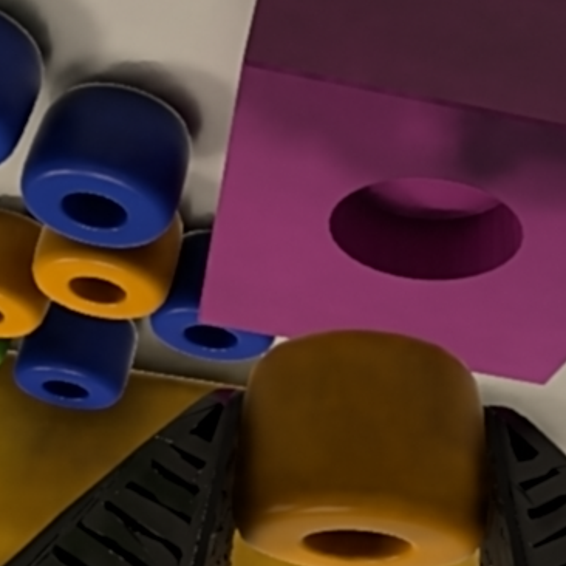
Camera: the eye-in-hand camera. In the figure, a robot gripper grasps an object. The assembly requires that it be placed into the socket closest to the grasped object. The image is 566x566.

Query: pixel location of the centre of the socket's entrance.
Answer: (424, 233)

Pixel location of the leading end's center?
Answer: (364, 373)

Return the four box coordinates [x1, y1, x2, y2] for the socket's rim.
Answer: [328, 178, 522, 280]

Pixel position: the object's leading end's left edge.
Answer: (253, 367)

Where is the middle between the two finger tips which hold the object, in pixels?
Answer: (362, 408)

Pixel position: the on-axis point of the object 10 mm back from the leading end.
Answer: (360, 458)

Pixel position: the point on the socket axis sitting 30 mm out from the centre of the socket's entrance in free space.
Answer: (414, 434)

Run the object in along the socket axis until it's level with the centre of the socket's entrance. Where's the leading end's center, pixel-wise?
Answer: (381, 177)

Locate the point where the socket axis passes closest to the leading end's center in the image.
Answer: (415, 420)

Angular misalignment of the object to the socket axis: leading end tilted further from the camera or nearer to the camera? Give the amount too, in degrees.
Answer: 0.4° further

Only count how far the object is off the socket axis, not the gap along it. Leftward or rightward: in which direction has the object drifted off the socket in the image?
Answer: Leftward

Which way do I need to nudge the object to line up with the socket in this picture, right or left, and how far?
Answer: Right, 7 mm

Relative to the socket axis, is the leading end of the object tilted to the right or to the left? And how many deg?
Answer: 2.7° left

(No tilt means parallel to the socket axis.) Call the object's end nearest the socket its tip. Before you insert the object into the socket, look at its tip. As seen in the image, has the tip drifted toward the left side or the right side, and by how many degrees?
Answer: The left side, 2.7 degrees

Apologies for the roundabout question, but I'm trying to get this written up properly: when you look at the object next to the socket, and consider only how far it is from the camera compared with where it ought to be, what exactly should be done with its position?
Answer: Move it farther from the camera

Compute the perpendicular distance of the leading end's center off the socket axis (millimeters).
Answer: 15

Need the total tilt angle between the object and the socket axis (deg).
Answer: 2.8
